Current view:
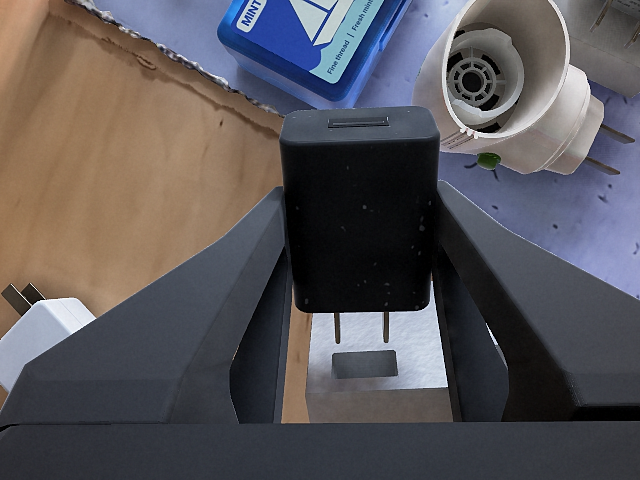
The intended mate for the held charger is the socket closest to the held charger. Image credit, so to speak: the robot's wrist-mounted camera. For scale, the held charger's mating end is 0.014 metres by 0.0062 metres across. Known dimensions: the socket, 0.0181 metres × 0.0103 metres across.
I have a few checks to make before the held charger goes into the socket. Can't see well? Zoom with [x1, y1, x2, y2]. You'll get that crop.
[220, 140, 480, 400]
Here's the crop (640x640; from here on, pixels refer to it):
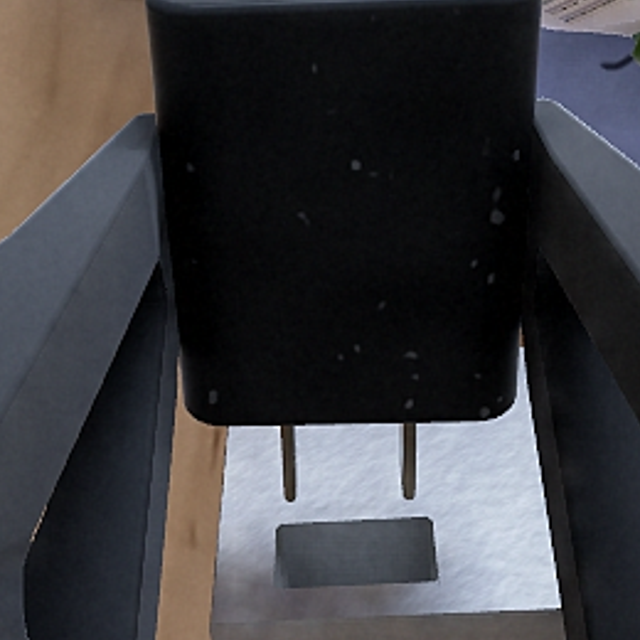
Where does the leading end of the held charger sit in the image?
[348, 483]
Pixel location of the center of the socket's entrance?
[354, 551]
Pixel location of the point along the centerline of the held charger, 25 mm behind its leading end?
[345, 291]
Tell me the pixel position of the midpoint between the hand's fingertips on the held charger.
[343, 159]
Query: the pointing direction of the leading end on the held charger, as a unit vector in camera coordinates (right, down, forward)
[0.05, 0.85, 0.53]
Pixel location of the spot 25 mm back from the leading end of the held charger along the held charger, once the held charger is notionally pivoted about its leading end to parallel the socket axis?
[331, 291]
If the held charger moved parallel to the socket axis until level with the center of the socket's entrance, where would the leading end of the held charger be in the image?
[355, 556]
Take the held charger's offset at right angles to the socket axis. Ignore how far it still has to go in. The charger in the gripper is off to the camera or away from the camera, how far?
To the camera, 0.7 mm.
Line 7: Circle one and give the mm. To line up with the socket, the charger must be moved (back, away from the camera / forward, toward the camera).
Back, away from the camera, 0.7 mm
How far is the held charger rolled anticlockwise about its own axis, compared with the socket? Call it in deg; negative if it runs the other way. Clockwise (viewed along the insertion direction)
+1
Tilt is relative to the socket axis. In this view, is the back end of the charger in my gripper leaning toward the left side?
No
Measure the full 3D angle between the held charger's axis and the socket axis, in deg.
3
